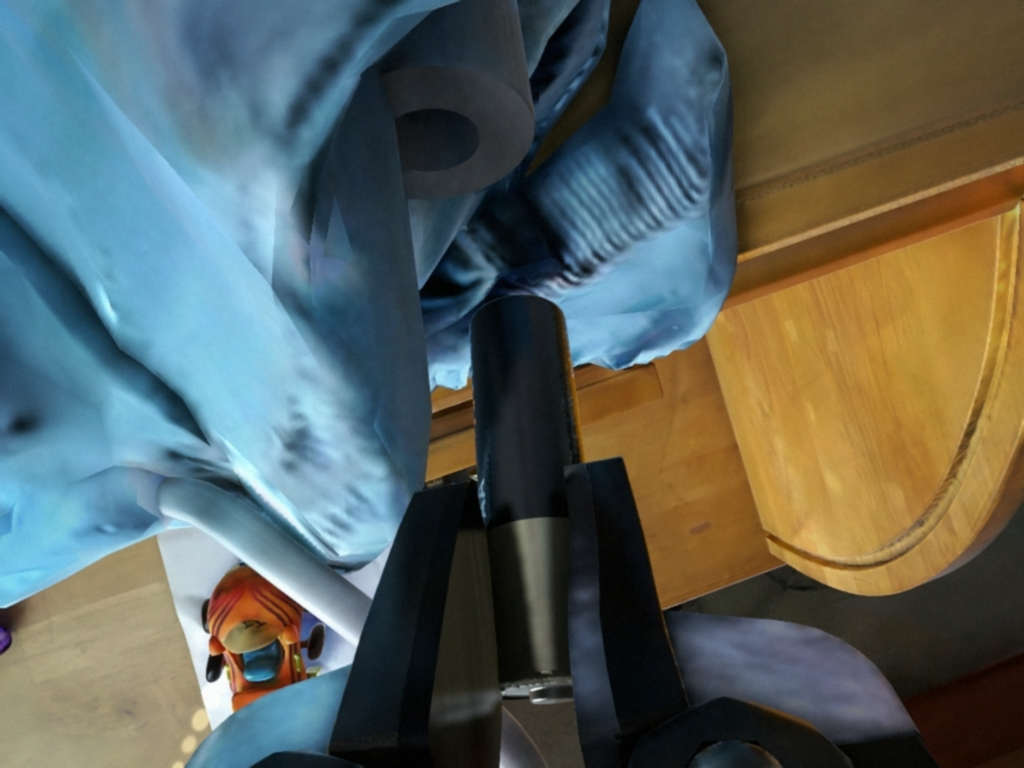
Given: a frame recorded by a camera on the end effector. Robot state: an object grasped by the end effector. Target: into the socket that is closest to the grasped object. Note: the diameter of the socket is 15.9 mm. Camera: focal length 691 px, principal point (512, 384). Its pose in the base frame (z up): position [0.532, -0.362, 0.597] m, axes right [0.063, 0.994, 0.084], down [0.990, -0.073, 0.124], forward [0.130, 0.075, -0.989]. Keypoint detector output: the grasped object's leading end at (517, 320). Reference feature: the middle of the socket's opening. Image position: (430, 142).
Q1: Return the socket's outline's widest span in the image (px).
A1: 100
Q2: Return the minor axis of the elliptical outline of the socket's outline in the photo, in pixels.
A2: 62
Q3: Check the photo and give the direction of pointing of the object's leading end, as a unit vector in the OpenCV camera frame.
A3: [-0.08, -0.86, 0.50]
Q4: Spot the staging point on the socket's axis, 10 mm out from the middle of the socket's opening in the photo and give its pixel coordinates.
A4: (436, 196)
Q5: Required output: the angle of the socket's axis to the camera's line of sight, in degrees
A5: 54
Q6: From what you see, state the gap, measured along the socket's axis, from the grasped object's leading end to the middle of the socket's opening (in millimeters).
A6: 33.0
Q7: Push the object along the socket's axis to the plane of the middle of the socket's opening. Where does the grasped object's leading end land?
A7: (491, 126)
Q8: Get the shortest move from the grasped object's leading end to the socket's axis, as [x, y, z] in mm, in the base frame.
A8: [1.4, -9.6, -2.5]
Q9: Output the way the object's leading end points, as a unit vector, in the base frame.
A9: [-0.80, 0.03, -0.61]
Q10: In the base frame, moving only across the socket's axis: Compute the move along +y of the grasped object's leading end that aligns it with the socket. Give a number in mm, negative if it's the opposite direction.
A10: -9.6
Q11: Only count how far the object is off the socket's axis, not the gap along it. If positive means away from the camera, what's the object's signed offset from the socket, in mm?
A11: -2.3 mm
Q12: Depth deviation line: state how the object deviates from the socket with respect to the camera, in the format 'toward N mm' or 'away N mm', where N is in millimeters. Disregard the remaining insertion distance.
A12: toward 2.3 mm
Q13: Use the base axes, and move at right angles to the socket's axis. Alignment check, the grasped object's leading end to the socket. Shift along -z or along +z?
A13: -z
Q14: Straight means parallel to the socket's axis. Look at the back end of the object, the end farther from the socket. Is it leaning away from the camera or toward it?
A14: Toward it
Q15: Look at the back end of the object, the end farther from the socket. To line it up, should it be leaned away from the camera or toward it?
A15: Away
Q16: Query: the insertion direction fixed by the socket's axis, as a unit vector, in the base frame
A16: [-0.91, -0.03, -0.41]
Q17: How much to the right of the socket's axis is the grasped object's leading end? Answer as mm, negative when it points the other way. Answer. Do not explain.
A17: 9.8
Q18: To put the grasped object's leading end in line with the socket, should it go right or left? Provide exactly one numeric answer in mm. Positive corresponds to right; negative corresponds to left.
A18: -9.8
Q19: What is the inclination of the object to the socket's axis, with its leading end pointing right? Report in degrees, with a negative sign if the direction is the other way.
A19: 2
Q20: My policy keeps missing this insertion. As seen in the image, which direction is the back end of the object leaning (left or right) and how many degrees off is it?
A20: Left, 2 degrees
